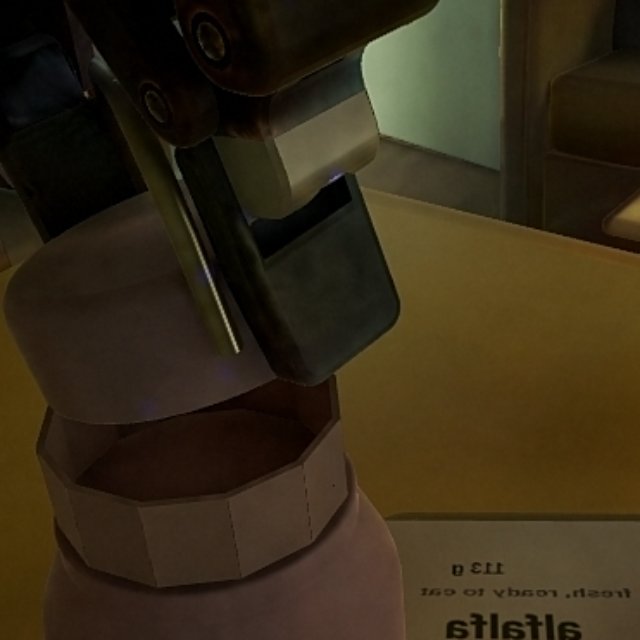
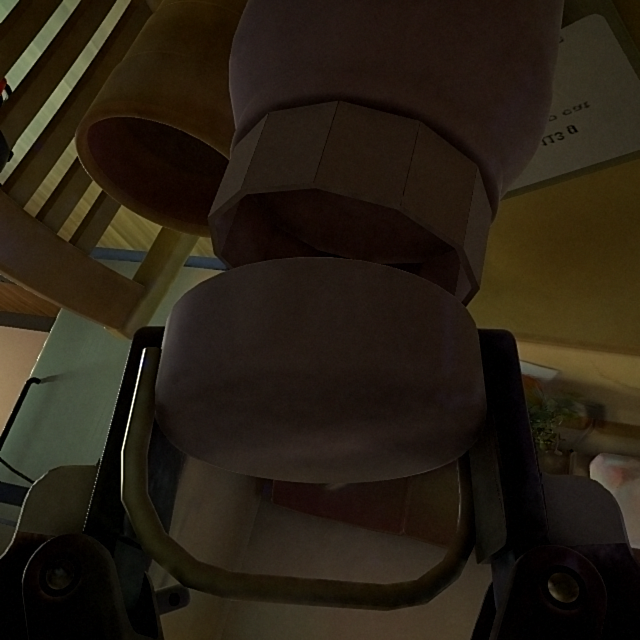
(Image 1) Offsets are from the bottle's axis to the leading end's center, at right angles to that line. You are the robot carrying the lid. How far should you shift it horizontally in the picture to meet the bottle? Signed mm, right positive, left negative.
-6 mm
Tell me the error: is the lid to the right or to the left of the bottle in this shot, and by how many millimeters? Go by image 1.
To the right, 6 millimeters
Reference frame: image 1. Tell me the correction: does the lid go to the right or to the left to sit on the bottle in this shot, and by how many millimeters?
To the left, 6 millimeters
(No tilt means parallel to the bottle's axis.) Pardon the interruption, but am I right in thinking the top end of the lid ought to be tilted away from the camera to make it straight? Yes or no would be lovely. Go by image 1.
No
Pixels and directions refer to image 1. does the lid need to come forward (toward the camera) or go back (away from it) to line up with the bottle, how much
forward, 3 mm
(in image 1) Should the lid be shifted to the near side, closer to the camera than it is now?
Yes
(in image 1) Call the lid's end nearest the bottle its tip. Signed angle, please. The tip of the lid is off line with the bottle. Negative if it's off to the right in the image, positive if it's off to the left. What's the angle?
-12°
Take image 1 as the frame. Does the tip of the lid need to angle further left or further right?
Further left
